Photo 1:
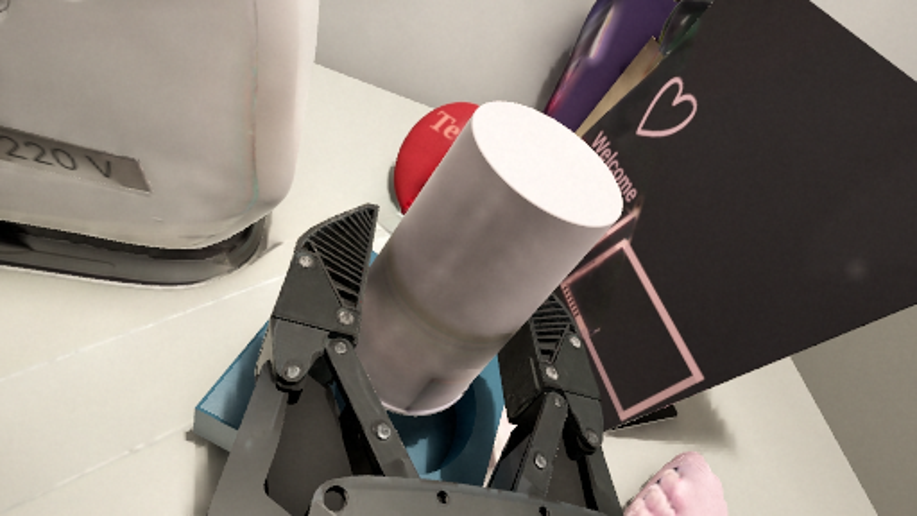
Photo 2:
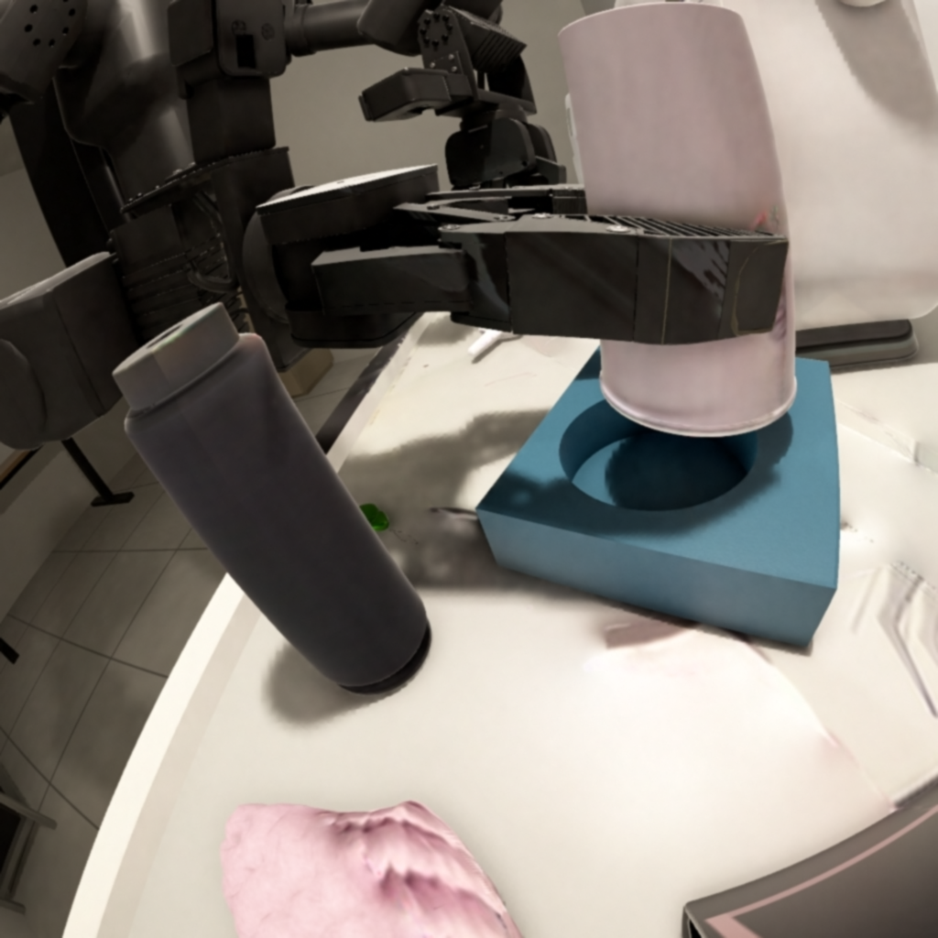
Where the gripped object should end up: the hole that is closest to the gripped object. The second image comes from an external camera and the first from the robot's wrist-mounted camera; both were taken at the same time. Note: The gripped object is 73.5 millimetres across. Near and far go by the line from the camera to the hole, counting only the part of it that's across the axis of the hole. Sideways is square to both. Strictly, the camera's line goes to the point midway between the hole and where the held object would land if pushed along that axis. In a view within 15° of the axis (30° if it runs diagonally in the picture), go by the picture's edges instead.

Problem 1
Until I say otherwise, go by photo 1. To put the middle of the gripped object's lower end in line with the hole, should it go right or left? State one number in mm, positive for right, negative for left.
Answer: 17.7
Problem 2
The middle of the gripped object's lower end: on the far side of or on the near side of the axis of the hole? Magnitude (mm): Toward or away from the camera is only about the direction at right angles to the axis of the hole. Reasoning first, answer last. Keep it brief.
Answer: Photo 1: leading end at (407, 341), hole at (409, 392)
Photo 2: leading end at (698, 378), hole at (658, 438)
Let g be the gap along the axis, d the offset away from photo 1's camera, and s the offset to the right in photo 1
s ≈ -17.7 mm
In photo 1 it looks 15.8 mm out along the axis: 0.49 g + 0.87 d + 0.07 s = 15.8
In photo 2 it looks 21.0 mm out along the axis: 0.8 g - 0.31 d - 0.51 s = 21.0
Solving: g = 18.5 mm, d = 9.2 mm
Answer: Far side, 9.2 mm
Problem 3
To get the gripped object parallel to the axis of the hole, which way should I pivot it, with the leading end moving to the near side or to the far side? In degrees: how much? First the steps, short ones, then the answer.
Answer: If it were straight, the gripped object would be seen about 34° from end-on
It's seen about 35° from end-on
Its tail end leans 35 - 34 = 1° to the far side, so its leading end points to the near side
Answer: Far side, 1 deg
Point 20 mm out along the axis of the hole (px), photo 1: (425, 377)
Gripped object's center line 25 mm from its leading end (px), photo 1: (427, 315)
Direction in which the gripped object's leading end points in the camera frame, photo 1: [-0.44, 0.60, 0.67]
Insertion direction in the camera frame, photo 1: [-0.44, 0.58, 0.69]
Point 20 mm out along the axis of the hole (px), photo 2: (654, 392)
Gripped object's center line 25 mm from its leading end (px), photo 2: (697, 314)
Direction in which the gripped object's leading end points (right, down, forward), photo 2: [0.26, 0.76, 0.59]
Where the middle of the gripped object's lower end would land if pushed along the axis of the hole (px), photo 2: (699, 419)
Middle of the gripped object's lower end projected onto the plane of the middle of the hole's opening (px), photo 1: (394, 357)
